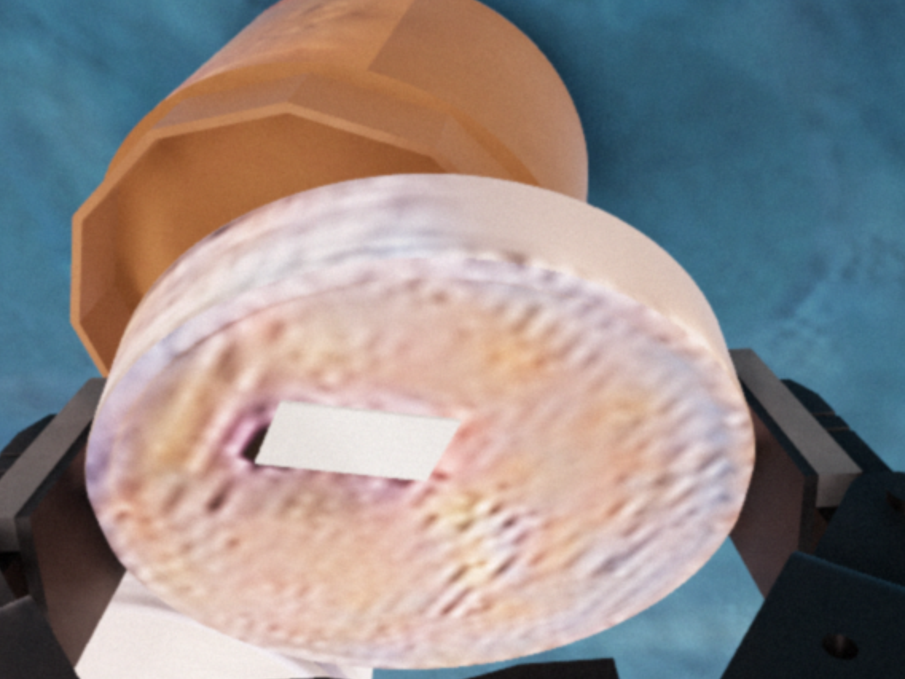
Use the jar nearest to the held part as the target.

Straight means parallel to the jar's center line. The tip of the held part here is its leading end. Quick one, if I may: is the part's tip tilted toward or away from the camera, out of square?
Toward
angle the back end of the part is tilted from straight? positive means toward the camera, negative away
-3°
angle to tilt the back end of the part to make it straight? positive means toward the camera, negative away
+3°
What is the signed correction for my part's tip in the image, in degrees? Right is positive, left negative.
12°
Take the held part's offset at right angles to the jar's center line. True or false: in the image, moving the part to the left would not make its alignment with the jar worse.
True
